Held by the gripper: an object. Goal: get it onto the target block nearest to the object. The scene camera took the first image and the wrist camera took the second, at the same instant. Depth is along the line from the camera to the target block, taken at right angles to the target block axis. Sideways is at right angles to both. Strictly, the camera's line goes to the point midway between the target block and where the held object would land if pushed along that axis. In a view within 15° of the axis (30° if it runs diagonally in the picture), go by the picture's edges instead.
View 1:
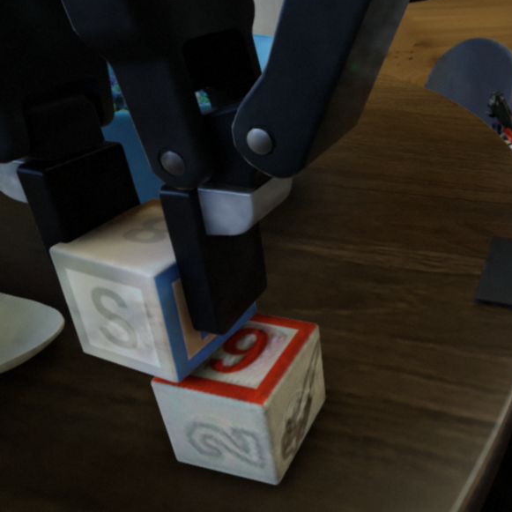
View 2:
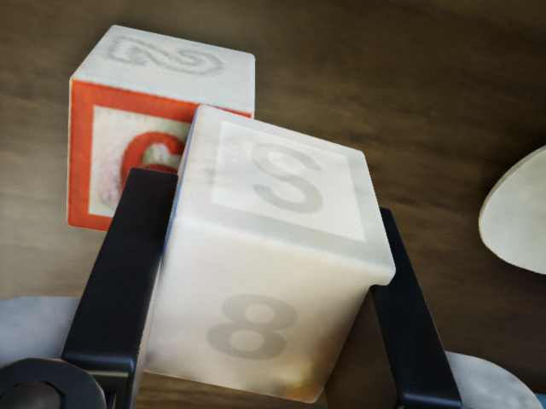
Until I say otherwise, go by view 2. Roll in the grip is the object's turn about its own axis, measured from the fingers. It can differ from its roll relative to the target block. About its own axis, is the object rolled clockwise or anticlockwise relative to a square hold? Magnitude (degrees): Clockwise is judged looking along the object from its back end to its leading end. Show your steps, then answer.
Across its leading end, its midline runs from [176, 174] to [332, 216]
Square in the fingers, that would run from [175, 181] to [335, 210]
So it's rolled about 6° clockwise
Answer: 6 degrees clockwise
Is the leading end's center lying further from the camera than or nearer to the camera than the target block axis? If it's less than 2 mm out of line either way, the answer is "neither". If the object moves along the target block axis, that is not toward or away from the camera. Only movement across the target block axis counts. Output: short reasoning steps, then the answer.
View 2: leading end at [257, 196], target block at [154, 173]
View 1: leading end at [176, 332], target block at [240, 349]
Let g be the gap along the axis, d the offset away from view 2's camera, and s the offset to the right in view 2
s ≈ 18.0 mm
In view 2 it looks -1.0 mm out along the axis: 0.53 g + 0.84 d - 0.15 s = -1.0
In view 1 it looks 8.6 mm out along the axis: 0.76 g + 0.52 d + 0.39 s = 8.6
Solving: g = 1.2 mm, d = 1.3 mm
Answer: neither
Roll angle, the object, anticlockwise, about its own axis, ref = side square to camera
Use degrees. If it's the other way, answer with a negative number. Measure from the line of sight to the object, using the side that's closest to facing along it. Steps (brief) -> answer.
Across its leading end, its midline runs from [176, 174] to [332, 216]
Square to the camera, that would run from [174, 196] to [338, 196]
So it's rolled about 18° clockwise
Answer: -18
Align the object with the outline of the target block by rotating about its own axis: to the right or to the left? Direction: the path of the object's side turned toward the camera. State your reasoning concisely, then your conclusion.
Across its leading end, its midline runs from [176, 174] to [332, 216]
Matched to the target block, that would run from [175, 182] to [335, 209]
So it's rolled about 6° to the right
Answer: left
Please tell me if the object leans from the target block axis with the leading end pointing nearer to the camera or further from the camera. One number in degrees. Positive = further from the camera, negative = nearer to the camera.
-1
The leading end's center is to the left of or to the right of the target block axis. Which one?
right
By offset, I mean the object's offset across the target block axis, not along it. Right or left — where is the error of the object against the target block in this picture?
Right
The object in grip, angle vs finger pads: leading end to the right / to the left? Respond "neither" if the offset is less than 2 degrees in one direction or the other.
neither
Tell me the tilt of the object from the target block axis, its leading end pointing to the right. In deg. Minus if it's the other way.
0
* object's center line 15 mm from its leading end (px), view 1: [163, 284]
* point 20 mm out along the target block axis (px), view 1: [226, 285]
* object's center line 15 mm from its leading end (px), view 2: [256, 250]
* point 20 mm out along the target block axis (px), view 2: [134, 244]
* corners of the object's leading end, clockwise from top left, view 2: [198, 99], [365, 150], [304, 273], [158, 237]
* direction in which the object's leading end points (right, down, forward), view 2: [-0.02, -0.57, 0.82]
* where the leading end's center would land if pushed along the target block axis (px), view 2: [256, 191]
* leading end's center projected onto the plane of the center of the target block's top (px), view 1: [177, 336]
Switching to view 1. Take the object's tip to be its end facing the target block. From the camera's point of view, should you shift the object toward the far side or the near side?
The near side
